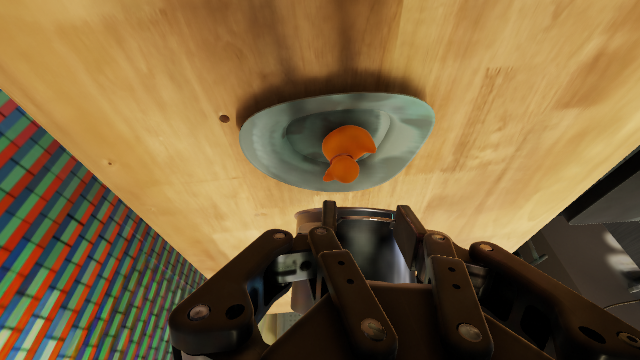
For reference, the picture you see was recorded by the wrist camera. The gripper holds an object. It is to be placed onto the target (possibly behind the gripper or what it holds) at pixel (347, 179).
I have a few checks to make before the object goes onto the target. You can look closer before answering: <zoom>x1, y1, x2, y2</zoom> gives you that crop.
<zoom>260, 110, 470, 320</zoom>
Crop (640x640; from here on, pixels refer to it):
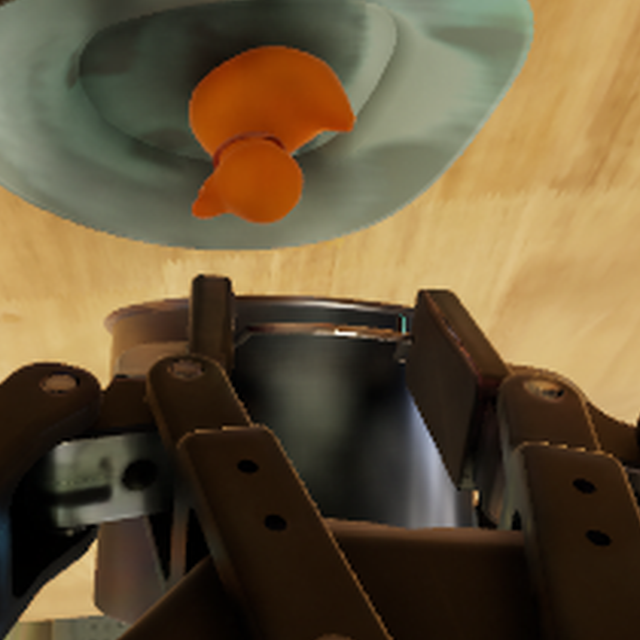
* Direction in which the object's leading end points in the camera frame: [0.05, -0.95, 0.30]
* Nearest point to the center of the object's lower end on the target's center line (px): (284, 313)
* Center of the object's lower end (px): (286, 330)
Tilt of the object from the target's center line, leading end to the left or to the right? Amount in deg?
11° right
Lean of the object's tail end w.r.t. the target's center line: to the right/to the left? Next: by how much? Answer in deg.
11° left
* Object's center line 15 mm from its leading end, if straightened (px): (294, 382)
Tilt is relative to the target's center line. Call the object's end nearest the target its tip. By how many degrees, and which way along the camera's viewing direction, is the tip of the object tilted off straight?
20° toward the camera
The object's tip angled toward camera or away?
toward
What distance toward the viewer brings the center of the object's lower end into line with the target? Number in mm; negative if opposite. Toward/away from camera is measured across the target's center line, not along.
8.8
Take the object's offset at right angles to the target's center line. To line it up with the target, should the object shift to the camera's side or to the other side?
the camera's side
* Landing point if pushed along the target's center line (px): (268, 230)
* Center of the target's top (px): (266, 211)
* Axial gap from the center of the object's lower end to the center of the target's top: 33.4 mm
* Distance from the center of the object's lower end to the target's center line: 8.9 mm
